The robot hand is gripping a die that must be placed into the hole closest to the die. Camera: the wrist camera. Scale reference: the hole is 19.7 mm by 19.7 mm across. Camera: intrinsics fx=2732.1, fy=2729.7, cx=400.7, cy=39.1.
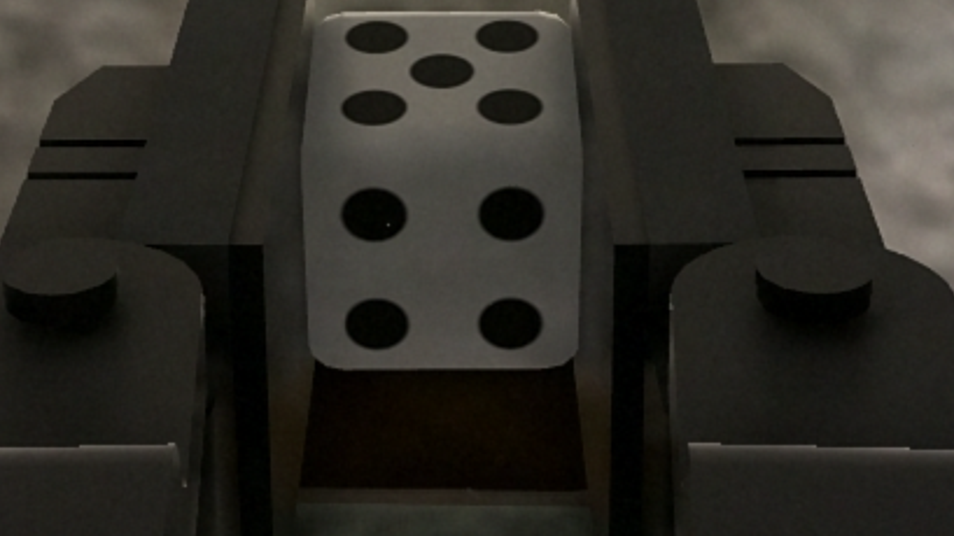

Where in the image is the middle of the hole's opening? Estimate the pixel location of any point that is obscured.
(439, 414)
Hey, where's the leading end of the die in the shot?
(443, 299)
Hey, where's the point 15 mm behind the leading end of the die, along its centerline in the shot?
(442, 83)
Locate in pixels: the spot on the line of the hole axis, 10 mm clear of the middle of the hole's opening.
(438, 252)
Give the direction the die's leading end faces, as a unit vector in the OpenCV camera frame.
[0.02, 0.85, 0.52]
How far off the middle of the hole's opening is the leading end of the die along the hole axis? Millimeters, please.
5.4 mm
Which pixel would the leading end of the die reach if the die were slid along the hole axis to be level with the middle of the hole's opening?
(444, 383)
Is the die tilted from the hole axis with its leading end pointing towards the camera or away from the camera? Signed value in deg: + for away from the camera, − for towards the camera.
+15
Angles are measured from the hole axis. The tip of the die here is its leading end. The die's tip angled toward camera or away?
away
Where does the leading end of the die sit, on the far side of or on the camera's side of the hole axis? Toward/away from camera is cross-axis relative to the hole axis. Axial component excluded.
far side
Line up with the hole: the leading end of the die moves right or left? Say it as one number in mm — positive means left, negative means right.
+0.3
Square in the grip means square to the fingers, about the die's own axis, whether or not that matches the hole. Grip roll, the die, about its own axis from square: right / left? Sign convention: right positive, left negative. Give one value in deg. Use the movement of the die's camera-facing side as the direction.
0
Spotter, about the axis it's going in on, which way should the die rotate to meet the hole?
Clockwise
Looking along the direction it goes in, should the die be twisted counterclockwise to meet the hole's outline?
No.
